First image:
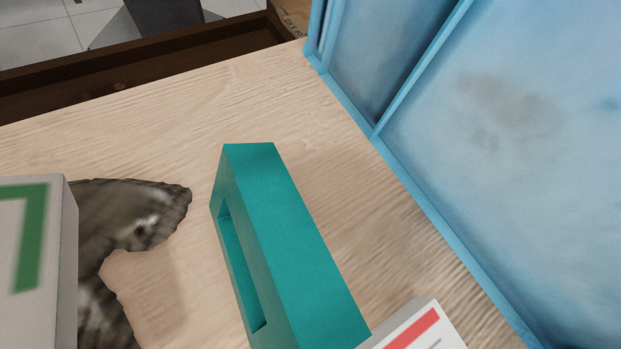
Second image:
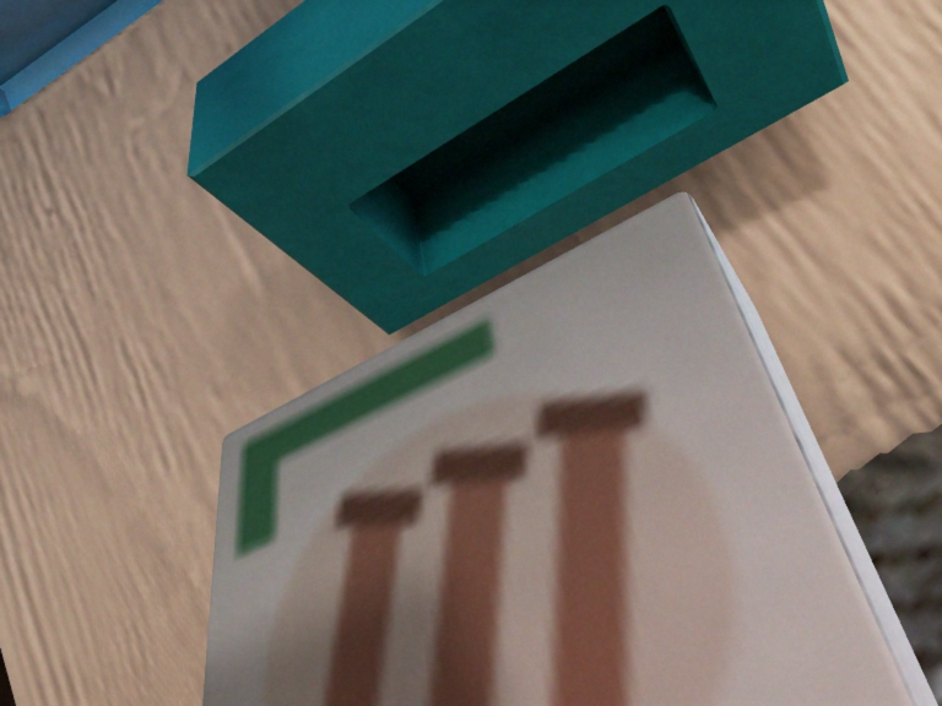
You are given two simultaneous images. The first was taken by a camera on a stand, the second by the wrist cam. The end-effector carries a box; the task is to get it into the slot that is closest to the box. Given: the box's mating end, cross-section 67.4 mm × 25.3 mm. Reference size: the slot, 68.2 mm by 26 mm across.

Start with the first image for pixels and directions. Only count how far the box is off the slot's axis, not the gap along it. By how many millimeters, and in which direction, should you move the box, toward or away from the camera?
18.5 mm away from the camera
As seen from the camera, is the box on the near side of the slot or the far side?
near
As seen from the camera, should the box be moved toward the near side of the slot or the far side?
far
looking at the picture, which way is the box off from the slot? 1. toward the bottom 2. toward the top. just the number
2
